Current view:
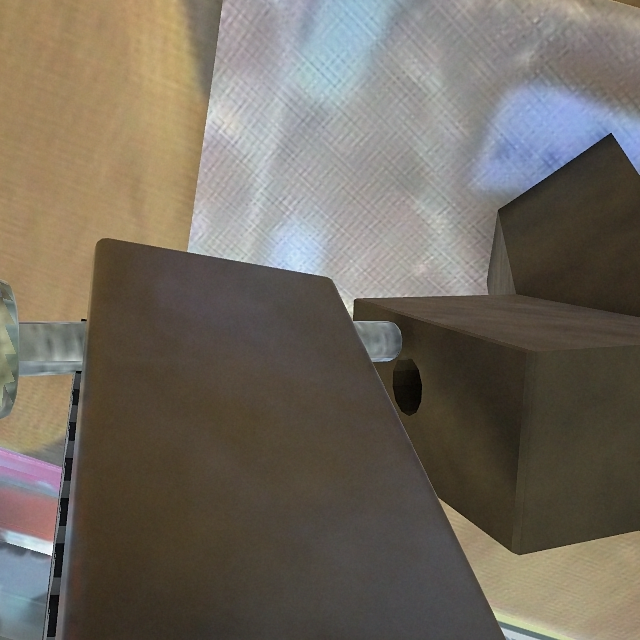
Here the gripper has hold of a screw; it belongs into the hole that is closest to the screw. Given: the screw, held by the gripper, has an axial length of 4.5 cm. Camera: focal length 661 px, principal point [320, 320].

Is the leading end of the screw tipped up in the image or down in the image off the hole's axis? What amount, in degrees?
1° down
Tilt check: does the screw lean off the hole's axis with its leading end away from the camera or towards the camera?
Away
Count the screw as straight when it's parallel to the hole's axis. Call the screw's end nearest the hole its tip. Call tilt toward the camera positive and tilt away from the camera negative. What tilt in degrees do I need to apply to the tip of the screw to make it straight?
+10°
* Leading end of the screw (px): [391, 340]
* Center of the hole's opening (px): [406, 385]
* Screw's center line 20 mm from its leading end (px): [238, 343]
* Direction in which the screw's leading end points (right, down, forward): [0.85, 0.00, 0.53]
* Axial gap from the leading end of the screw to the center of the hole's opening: 1.8 mm
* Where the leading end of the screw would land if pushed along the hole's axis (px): [405, 340]
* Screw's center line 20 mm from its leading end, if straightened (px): [228, 349]
